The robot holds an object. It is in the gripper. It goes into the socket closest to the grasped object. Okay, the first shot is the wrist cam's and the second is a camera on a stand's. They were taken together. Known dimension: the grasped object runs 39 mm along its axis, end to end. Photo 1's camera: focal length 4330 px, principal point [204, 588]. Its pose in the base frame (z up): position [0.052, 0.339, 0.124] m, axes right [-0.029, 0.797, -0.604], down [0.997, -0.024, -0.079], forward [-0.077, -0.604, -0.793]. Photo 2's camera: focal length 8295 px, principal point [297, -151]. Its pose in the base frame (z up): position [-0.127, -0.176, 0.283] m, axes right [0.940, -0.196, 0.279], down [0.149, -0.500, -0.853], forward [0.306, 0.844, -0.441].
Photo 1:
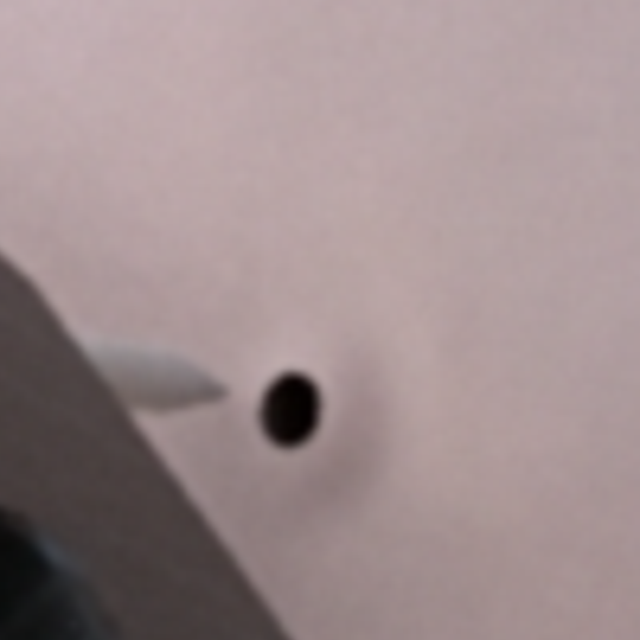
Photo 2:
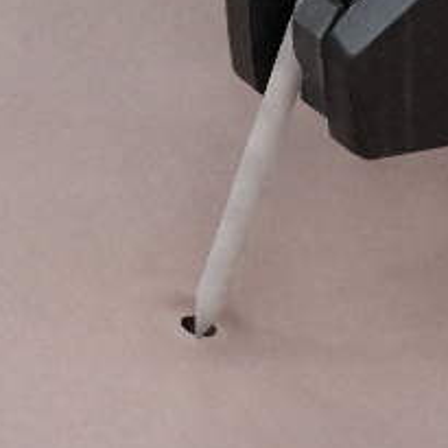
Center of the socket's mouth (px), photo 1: [290, 409]
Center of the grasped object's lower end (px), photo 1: [224, 392]
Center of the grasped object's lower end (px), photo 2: [198, 338]
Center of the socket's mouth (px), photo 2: [198, 326]
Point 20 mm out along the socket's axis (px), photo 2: [284, 65]
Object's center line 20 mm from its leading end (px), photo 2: [286, 78]
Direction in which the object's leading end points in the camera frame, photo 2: [-0.29, 0.85, 0.45]
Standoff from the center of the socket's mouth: 0.5 mm
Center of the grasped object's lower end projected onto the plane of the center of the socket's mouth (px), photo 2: [196, 343]
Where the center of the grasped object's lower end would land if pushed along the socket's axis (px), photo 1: [233, 394]

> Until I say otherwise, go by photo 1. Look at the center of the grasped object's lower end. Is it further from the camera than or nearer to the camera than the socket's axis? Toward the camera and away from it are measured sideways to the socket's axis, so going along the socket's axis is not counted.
Further

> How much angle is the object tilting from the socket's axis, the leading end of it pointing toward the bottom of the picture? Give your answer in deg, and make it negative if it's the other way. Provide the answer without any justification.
0

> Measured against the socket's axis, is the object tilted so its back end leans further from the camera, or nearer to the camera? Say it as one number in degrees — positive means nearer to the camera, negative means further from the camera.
-1
